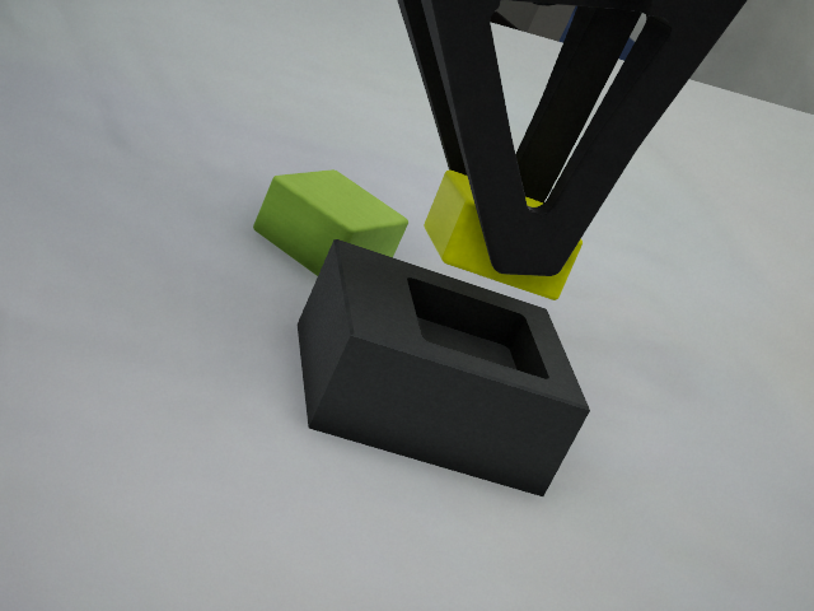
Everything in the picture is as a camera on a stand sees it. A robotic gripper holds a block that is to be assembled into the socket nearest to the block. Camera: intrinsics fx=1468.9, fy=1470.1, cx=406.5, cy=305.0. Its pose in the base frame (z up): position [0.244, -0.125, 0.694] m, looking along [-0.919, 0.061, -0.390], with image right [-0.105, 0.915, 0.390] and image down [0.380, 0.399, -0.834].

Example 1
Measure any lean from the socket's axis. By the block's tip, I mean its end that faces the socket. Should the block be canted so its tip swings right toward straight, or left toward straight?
Left
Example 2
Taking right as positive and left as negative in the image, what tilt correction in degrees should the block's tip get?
-3°
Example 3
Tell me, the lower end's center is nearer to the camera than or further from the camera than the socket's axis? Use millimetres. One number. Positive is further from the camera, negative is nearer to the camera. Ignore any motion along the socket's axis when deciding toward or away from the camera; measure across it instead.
10.5
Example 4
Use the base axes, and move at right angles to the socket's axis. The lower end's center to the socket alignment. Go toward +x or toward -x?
+x
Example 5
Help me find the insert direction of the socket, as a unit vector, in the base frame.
[0.00, 0.00, -1.00]
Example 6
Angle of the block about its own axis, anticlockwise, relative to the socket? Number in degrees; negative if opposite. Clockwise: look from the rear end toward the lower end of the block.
-2
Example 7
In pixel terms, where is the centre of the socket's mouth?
[476, 326]
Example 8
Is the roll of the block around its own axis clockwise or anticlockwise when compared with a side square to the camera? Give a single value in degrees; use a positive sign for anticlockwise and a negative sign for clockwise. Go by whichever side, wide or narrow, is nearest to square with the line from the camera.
17
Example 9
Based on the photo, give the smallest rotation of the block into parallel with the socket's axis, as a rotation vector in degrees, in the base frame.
[-2, 8, 0]
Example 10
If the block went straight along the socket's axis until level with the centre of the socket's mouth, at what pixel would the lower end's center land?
[468, 303]
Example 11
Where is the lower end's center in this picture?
[488, 263]
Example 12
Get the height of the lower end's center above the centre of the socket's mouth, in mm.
10.8
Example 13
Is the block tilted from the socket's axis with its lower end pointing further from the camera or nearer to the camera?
Nearer
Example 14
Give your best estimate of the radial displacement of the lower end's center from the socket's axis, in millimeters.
11.2
